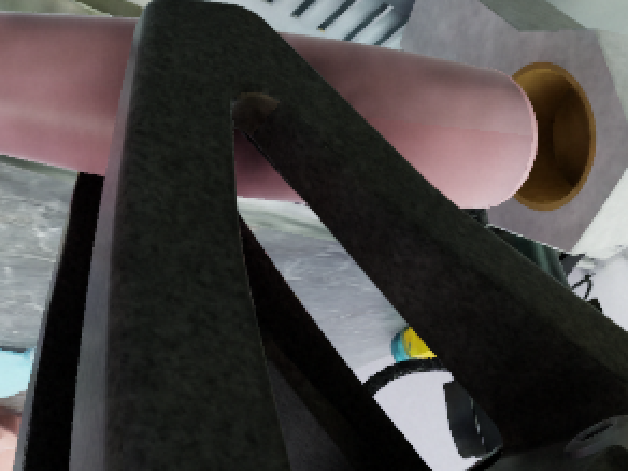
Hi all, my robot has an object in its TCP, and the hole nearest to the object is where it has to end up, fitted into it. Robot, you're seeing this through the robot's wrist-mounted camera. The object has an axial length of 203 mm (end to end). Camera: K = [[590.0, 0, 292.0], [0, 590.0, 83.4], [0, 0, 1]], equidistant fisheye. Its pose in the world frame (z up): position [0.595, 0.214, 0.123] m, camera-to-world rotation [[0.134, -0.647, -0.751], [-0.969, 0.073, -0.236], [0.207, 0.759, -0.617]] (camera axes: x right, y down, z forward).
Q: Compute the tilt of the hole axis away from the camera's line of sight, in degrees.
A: 43.2
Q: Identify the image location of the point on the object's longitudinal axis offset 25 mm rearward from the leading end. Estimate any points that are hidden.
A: (396, 133)
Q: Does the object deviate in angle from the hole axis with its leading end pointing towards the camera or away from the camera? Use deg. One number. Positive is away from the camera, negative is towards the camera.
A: 11.3
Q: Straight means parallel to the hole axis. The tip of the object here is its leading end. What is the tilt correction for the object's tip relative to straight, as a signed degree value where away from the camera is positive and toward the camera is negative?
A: -11.3°
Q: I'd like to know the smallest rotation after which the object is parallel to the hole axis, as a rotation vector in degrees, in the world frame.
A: [-6, 1, 9]
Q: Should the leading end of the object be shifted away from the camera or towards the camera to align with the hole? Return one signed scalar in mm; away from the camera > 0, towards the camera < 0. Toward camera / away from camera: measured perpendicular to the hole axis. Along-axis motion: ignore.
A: -0.1
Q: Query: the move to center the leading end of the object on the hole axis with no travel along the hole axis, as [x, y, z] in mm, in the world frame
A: [0.1, 0.0, 0.0]
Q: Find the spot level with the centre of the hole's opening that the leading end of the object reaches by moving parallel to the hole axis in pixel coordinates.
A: (539, 136)
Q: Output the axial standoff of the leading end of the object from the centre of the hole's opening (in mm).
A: 16.1
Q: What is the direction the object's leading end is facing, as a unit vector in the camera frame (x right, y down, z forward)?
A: [0.83, 0.08, 0.56]
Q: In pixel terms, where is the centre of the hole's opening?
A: (539, 135)
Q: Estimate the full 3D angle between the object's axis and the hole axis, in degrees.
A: 11.3
